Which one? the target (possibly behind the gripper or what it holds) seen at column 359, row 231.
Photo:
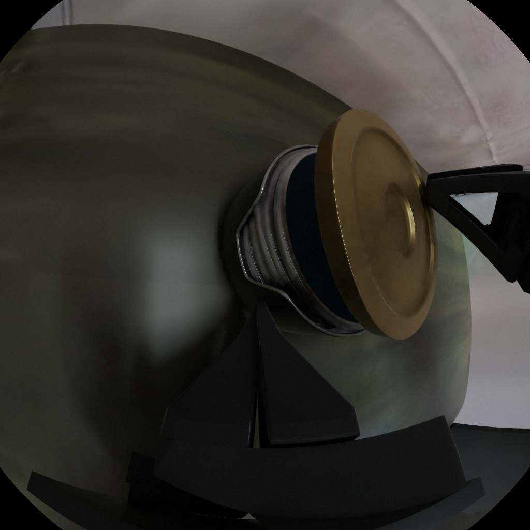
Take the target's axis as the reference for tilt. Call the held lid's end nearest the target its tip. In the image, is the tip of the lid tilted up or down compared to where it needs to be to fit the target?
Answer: up
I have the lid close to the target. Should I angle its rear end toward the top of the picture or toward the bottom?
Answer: Top
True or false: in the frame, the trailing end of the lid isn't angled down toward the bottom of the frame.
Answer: False
